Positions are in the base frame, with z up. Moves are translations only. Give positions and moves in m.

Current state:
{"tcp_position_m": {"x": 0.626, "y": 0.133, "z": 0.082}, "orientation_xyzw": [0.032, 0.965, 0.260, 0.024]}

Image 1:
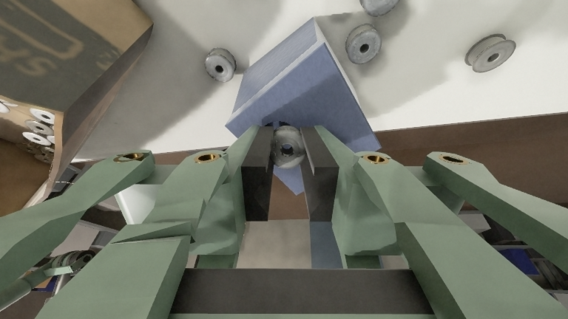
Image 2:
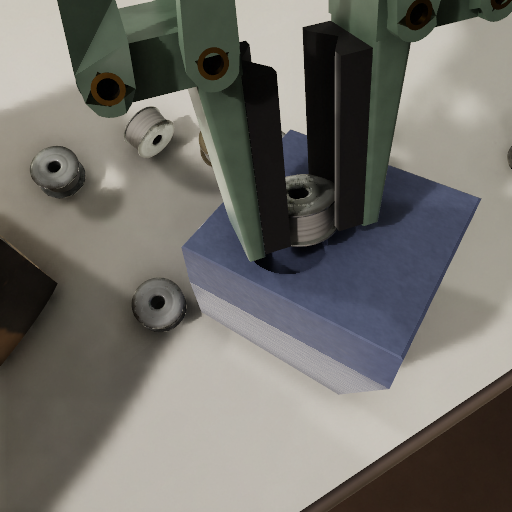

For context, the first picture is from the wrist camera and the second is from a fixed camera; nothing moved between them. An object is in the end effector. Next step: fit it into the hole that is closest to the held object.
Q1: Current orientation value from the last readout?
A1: [0.032, 0.965, 0.260, 0.024]
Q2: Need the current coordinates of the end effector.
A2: {"x": 0.626, "y": 0.133, "z": 0.082}
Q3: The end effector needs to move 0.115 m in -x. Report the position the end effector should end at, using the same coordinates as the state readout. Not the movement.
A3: {"x": 0.511, "y": 0.133, "z": 0.082}
